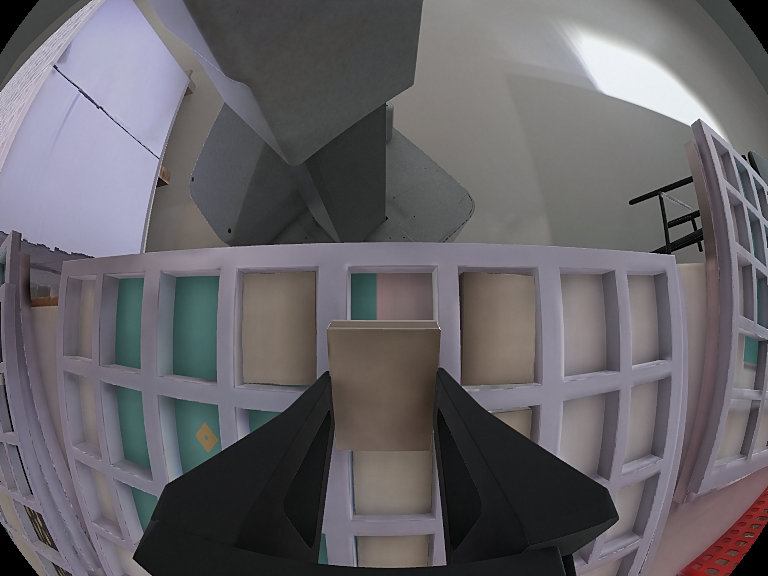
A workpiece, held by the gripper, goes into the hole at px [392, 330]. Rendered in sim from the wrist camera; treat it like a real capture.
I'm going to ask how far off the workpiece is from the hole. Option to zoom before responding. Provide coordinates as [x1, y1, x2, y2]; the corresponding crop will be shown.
[190, 220, 540, 570]
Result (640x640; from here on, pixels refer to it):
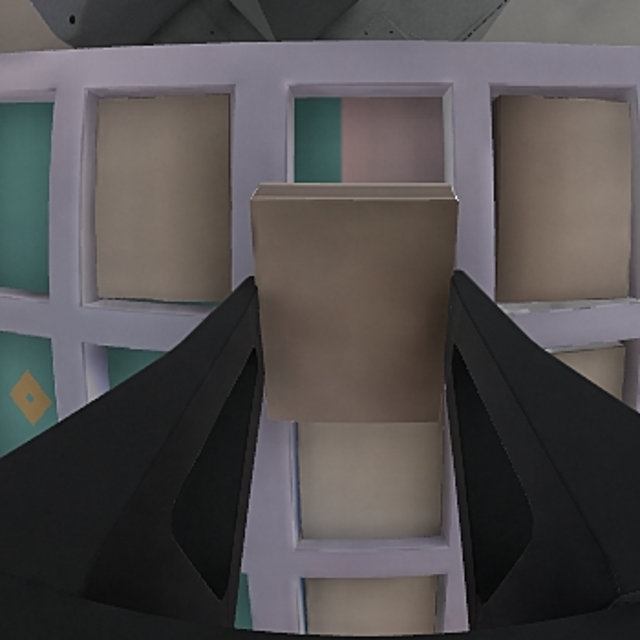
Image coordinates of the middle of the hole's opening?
[371, 201]
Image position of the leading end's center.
[354, 300]
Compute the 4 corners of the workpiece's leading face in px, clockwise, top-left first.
[258, 181], [451, 182], [435, 394], [273, 393]
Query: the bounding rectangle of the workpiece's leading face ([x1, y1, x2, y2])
[258, 181, 451, 394]
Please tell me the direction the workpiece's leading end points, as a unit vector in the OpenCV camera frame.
[0.01, -0.21, 0.98]
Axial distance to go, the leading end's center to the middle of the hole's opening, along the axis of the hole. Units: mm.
Hard to tell when looking along the axis: about 8 to 22 mm. A look from the side would help.
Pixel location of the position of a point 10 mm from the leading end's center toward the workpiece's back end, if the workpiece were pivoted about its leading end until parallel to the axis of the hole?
[354, 308]
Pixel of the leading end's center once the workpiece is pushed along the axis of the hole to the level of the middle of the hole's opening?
[354, 290]
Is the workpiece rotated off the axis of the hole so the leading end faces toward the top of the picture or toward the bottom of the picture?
up
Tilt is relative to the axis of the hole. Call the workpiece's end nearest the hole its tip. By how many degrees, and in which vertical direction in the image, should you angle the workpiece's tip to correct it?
21° down
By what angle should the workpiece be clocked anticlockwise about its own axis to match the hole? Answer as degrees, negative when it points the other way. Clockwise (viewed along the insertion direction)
1
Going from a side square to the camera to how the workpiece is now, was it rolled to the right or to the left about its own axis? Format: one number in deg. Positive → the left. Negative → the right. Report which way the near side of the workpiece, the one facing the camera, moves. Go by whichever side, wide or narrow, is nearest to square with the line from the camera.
1
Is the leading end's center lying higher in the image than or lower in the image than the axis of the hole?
lower
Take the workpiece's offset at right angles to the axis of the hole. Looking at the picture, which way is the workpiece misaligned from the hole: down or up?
Down
